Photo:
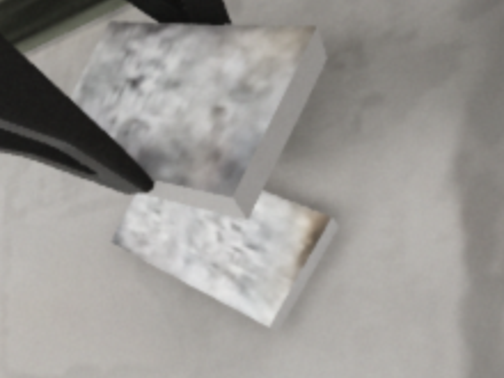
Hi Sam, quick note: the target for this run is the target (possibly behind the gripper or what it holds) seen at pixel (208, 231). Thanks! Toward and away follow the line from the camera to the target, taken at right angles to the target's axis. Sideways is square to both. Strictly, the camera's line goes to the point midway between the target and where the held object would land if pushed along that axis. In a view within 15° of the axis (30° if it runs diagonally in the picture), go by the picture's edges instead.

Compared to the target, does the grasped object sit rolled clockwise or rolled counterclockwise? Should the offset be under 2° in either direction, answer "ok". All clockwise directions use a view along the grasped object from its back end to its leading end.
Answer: Counterclockwise
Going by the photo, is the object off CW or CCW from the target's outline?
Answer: It's off 7.6° CCW.
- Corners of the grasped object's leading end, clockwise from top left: (127, 47), (327, 58), (247, 220), (62, 174)
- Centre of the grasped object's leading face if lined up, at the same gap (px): (146, 182)
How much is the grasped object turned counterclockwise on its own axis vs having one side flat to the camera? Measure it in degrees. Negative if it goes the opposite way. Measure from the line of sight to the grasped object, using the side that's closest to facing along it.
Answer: +34.7
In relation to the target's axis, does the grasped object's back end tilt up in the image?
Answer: Yes
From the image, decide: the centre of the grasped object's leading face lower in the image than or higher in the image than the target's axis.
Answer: Higher
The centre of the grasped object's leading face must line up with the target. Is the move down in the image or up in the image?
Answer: Down
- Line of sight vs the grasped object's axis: 45.4°
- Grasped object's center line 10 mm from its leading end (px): (165, 102)
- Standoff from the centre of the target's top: 47.5 mm
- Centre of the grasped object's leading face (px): (179, 122)
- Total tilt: 8.0°
